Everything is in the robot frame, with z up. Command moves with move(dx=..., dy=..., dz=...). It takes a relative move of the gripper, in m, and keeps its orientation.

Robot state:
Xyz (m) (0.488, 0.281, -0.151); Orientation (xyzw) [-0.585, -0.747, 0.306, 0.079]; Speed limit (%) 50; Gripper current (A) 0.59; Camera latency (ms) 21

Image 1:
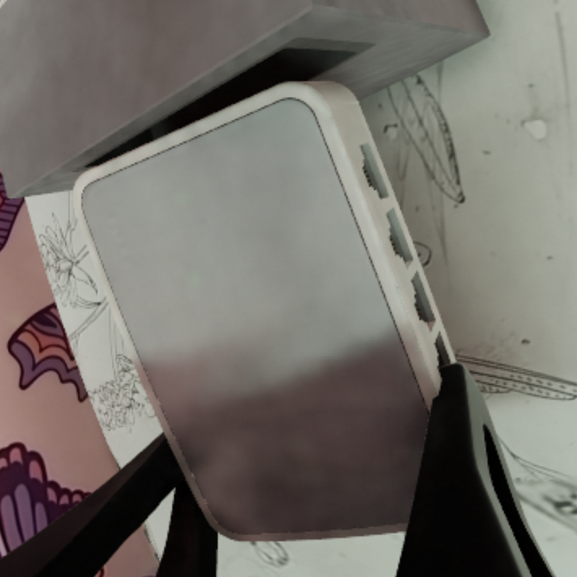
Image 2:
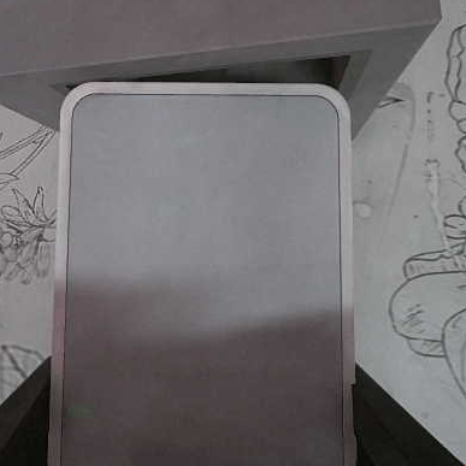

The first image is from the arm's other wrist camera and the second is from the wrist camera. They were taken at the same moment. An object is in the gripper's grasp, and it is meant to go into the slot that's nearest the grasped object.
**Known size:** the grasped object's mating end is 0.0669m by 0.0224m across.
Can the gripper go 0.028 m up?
move(dx=0.000, dy=0.000, dz=0.028)
